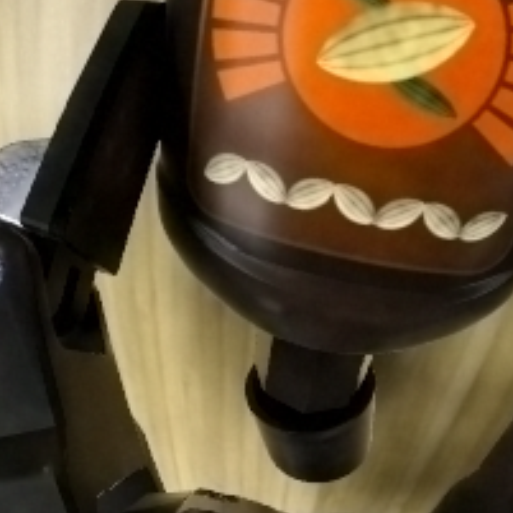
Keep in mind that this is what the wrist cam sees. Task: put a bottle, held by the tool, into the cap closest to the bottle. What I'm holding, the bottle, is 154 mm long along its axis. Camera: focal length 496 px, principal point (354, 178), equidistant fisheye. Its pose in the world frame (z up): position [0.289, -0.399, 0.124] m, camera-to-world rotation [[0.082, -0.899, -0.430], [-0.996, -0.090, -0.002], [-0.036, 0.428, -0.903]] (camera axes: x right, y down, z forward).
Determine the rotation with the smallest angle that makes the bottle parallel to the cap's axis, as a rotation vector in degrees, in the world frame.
[0, 2, 15]
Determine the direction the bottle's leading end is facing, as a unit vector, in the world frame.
[-0.99, 0.13, -0.04]
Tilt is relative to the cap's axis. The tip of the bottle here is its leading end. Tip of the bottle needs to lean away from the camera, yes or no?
No
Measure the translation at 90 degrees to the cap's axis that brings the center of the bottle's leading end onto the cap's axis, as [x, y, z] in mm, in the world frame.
[0.0, 0.4, 0.0]
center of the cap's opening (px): (309, 380)
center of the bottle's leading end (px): (309, 368)
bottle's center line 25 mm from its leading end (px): (328, 291)
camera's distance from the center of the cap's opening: 12.1 cm
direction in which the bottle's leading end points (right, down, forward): [-0.21, 0.86, 0.46]
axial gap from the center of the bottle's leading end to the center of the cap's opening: 4.3 mm
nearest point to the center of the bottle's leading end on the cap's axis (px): (307, 368)
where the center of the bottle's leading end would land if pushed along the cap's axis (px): (311, 380)
